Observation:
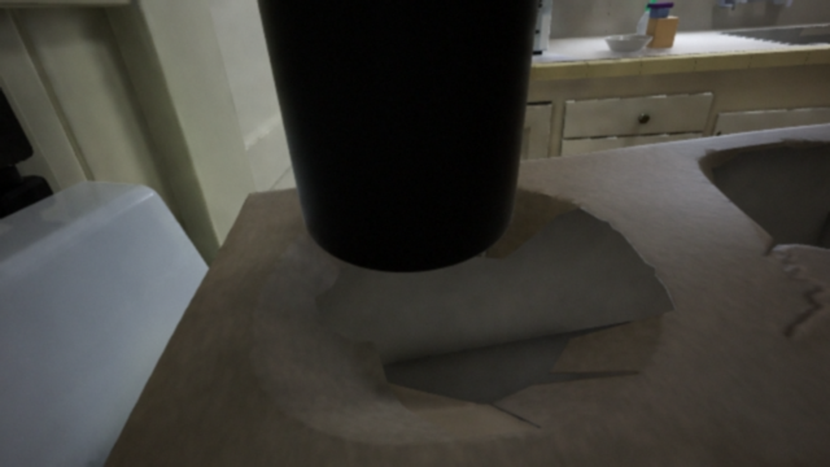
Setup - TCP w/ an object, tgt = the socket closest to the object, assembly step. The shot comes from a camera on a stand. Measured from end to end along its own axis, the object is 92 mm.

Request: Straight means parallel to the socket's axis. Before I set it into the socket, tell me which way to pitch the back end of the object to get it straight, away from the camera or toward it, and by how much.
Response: Away from the camera by 8.9°
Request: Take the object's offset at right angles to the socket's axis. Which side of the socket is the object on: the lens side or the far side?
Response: the far side
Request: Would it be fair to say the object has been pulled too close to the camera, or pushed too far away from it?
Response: pushed
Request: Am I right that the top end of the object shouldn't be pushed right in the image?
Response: Yes
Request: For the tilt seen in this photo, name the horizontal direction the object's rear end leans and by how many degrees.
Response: Right, 2.8°
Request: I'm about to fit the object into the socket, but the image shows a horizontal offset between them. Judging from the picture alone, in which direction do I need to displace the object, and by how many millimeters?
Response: Right, 7.1 mm.
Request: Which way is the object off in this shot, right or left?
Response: It's off to the left.
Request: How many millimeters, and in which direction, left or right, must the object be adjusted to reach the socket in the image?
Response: 7.1 mm, right
